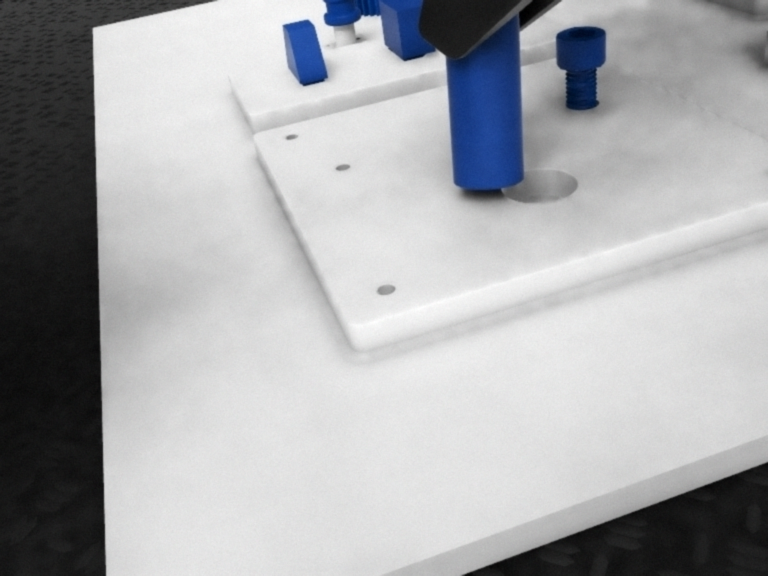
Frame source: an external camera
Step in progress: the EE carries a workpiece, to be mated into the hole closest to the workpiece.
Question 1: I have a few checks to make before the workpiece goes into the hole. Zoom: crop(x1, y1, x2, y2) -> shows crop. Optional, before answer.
crop(320, 0, 600, 280)
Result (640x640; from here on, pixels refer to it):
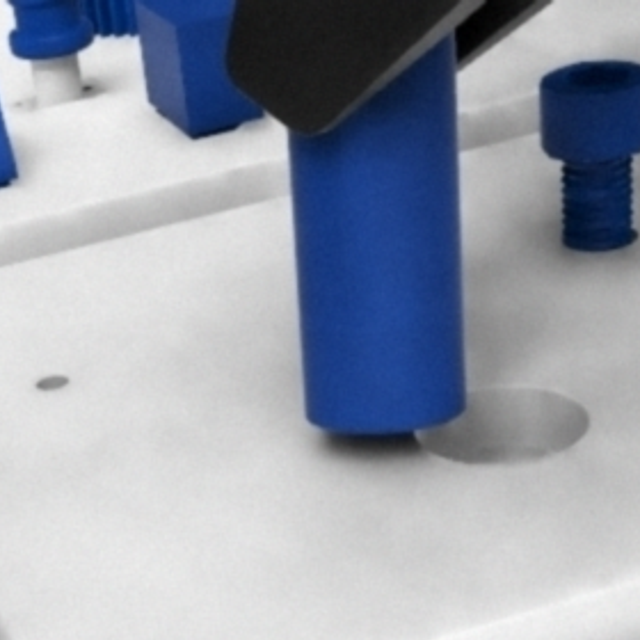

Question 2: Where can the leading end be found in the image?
[385, 415]

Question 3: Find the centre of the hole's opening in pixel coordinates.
[501, 422]

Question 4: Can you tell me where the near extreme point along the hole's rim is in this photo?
[505, 463]

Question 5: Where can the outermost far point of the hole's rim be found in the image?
[496, 385]

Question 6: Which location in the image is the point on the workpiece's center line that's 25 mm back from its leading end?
[373, 157]

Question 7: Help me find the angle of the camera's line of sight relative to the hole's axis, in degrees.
63 deg

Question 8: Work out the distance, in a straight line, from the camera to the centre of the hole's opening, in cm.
19.2 cm

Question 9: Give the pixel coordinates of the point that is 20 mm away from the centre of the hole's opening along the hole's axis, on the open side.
[493, 234]

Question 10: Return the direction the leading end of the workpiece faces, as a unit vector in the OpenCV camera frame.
[0.09, 0.93, 0.35]

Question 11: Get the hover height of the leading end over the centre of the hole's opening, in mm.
3.5 mm

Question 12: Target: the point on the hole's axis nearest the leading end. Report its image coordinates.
[499, 391]

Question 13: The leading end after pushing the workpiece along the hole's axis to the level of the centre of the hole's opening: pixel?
[388, 446]

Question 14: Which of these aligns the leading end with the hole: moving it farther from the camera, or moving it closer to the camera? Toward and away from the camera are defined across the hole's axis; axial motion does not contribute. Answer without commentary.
Farther

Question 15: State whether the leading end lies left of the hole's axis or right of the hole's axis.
Left

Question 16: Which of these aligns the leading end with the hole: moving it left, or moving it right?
Right

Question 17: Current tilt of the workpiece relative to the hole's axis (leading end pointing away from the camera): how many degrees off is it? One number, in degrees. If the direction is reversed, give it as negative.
-13

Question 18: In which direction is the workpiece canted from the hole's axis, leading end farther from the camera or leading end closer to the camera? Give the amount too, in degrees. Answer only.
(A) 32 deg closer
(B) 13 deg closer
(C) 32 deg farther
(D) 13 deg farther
B

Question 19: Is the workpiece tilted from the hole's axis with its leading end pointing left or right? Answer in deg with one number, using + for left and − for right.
1
